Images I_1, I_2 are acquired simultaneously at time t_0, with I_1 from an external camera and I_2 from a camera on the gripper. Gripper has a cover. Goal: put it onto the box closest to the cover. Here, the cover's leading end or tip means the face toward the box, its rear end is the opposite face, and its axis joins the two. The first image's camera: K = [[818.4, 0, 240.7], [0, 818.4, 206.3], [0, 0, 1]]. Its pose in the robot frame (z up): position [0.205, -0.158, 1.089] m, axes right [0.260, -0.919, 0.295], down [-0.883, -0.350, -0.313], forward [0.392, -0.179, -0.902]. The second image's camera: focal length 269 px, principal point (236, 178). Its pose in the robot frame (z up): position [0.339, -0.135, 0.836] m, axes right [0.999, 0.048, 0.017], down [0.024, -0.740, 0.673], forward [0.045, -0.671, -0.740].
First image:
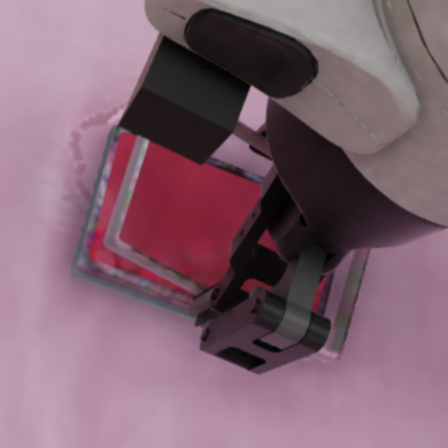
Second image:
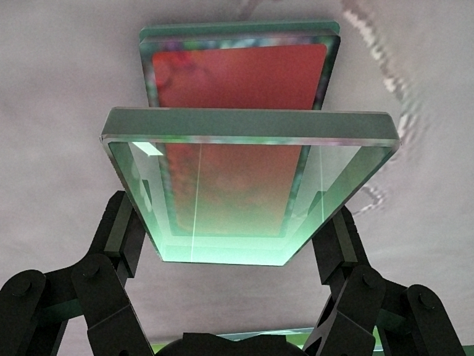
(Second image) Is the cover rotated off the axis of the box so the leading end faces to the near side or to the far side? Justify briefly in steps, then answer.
If it were straight, the cover would be seen about 48° from end-on
It's seen about 64° from end-on
Its rear end leans 64 - 48 = 16° to the far side, so its leading end points to the near side
Answer: near side
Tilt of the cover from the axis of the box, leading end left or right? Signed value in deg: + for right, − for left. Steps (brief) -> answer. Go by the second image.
Leading end at (232, 206)
10 mm back along its center line: (231, 227)
If it were straight, that would be at (232, 223)
The difference has a component of 0.6 px left
At about 2.26 px/mm, that's 0.6 / 2.26 = 0.3 mm
Its rear end leans asin(0.3 / 10) = 2° that way, so its leading end points right
Answer: 2
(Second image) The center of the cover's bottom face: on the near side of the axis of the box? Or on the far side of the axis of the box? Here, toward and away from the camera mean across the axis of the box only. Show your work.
The second image: leading end at (232, 206), box at (232, 166)
The first image: leading end at (243, 226), box at (217, 235)
Let g be the gap along the axis, d the offset away from the second image's camera, and s the offset to the right in the second image
s ≈ -0.2 mm
In the second image it looks 18.8 mm out along the axis: 0.64 g + 0.77 d = 18.8
In the first image it looks 5.8 mm across the axis (right is positive): 0.89 d - 0.46 s = 5.8
Solving: g = 21.7 mm, d = 6.4 mm
Answer: far side
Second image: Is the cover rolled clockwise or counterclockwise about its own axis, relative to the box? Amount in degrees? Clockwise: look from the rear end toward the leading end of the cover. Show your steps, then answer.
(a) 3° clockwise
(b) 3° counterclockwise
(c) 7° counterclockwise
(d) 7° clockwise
Across its leading end, its midline runs from (144, 202) to (316, 211)
Matched to the box, that would run from (144, 203) to (317, 209)
So it's rolled about 3° clockwise
Answer: a
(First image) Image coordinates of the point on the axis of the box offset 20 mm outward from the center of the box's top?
(229, 222)
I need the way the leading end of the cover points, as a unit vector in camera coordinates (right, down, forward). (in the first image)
[-0.53, 0.19, 0.83]
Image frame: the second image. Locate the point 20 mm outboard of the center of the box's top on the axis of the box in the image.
(232, 194)
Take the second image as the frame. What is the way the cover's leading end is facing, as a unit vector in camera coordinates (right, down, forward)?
[0.01, -0.85, 0.53]
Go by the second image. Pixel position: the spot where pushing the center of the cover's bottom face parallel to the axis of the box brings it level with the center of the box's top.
(231, 175)
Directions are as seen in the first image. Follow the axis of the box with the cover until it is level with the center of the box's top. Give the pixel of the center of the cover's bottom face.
(230, 239)
